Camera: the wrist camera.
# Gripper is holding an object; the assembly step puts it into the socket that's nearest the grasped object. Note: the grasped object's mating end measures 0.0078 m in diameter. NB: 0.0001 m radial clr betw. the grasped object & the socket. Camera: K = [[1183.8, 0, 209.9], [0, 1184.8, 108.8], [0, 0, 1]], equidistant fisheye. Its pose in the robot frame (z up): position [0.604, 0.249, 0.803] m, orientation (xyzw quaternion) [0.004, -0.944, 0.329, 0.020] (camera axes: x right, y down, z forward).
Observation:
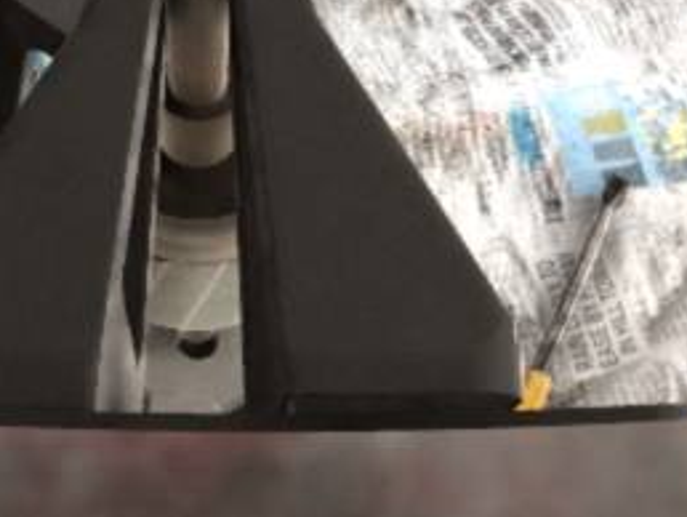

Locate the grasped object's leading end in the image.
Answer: [196, 325]
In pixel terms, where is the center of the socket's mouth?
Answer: [197, 341]
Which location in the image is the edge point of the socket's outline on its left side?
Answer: [177, 339]
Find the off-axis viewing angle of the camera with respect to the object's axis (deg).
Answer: 27
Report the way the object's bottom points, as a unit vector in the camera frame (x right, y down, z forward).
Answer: [-0.01, 0.60, 0.80]
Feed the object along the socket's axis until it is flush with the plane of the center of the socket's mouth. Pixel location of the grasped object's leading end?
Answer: [196, 332]
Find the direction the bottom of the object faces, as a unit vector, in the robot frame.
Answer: [-0.03, -0.02, -1.00]
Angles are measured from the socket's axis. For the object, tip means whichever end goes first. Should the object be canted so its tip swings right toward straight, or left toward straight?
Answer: Left
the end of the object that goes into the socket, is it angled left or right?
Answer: right
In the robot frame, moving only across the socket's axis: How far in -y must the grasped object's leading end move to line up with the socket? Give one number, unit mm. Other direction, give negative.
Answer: -2.0
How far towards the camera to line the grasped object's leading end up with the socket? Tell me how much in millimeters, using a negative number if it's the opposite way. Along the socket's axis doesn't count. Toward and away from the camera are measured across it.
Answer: 1.9
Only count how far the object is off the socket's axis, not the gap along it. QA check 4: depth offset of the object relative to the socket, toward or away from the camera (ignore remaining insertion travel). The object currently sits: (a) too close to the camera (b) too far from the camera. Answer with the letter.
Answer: b
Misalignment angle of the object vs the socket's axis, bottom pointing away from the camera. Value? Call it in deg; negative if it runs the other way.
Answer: 1
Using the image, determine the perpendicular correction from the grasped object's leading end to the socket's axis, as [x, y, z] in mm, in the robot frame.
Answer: [-0.4, 2.0, 0.0]
